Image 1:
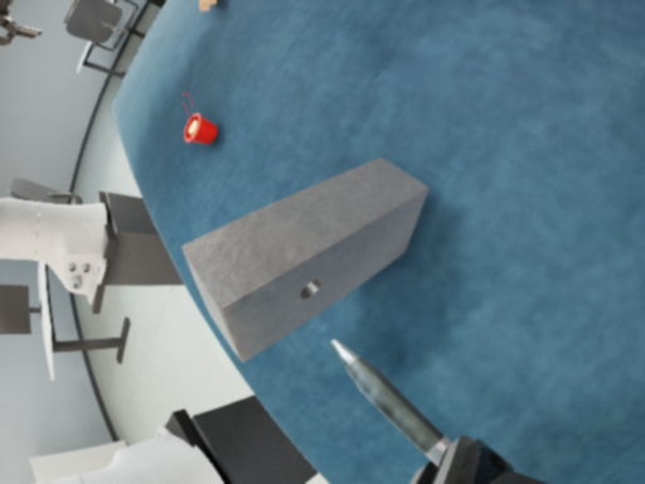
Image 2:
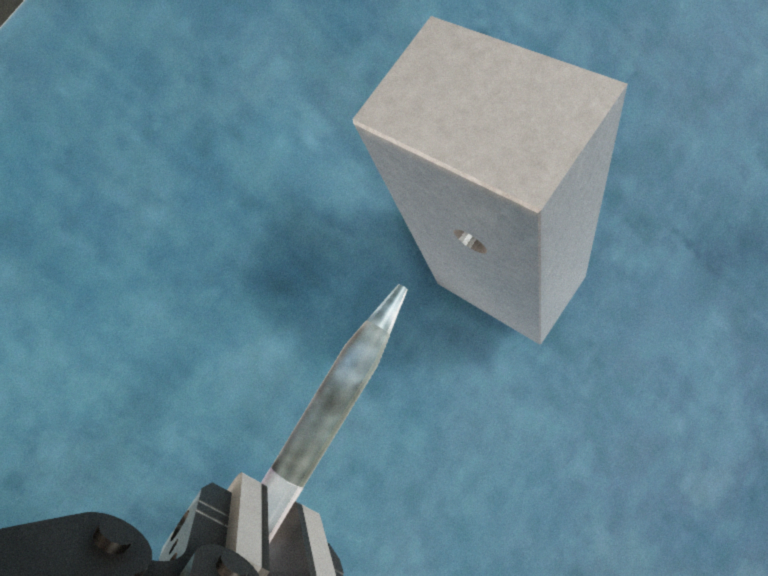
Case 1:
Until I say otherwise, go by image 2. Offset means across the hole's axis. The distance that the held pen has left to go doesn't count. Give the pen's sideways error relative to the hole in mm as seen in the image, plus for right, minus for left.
-7.6 mm

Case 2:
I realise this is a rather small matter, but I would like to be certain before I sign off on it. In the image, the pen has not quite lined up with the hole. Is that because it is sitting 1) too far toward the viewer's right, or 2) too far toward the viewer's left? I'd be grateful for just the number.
2

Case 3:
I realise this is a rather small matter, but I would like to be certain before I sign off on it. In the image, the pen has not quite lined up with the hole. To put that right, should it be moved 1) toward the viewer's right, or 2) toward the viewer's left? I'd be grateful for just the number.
1

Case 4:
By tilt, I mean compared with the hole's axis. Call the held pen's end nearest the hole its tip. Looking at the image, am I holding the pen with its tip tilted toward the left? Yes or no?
Yes

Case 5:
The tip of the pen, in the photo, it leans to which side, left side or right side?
left

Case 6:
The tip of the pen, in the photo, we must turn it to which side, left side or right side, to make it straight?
right

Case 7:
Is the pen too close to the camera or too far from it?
Too close

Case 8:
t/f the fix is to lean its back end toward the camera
false

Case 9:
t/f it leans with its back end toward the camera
true
